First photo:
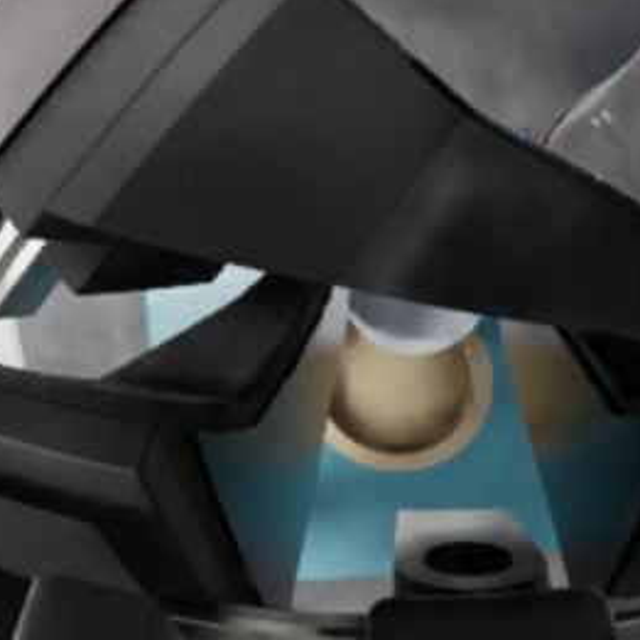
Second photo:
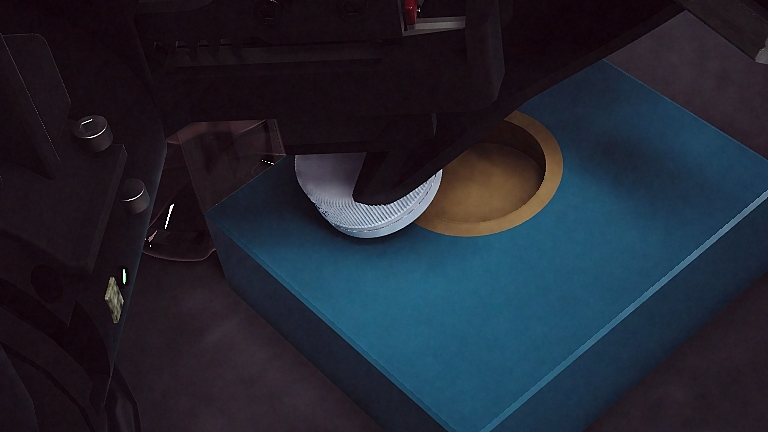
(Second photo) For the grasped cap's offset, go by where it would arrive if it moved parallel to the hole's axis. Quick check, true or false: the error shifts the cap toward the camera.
True
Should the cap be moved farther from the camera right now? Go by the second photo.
Yes
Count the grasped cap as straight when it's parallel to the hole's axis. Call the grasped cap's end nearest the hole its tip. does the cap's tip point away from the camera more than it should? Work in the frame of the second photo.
yes
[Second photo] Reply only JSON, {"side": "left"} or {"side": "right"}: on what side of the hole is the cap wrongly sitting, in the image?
{"side": "left"}
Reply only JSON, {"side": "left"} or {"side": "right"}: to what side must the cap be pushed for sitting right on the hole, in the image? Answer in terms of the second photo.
{"side": "right"}
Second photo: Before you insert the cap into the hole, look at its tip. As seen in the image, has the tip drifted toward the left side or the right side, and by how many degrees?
The right side, 14.9 degrees
